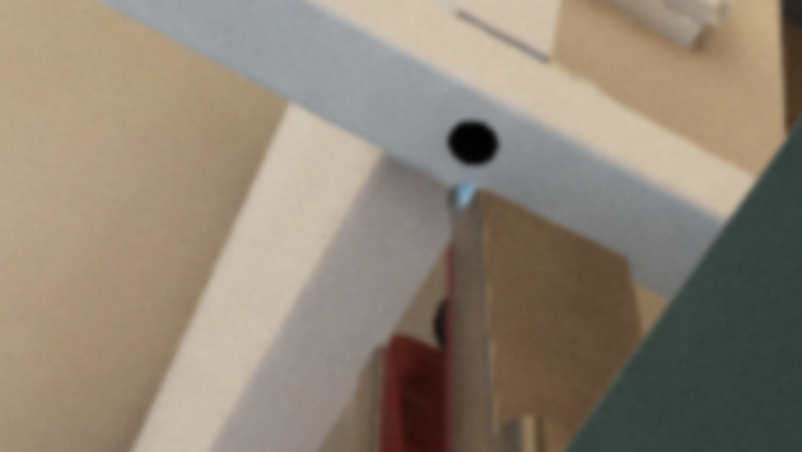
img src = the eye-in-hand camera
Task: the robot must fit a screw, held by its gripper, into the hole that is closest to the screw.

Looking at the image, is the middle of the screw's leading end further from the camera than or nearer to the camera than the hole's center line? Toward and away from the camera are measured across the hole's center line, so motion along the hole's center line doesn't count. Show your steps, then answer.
Leading end at (468, 196), hole at (473, 143)
Gap along the axis ≈ 17.4 mm
Pushed straight in, it lands at (484, 124)
Its miss has a component of 20.5 px nearer to the camera
Scale that way ≈ 6.98 px/mm
Offset = 20.5 / 6.98 = 2.9 mm
So: Nearer

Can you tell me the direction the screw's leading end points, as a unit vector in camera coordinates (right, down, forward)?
[-0.08, -0.48, 0.88]

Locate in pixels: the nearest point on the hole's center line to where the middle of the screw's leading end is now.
(456, 215)

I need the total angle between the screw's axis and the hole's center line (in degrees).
10
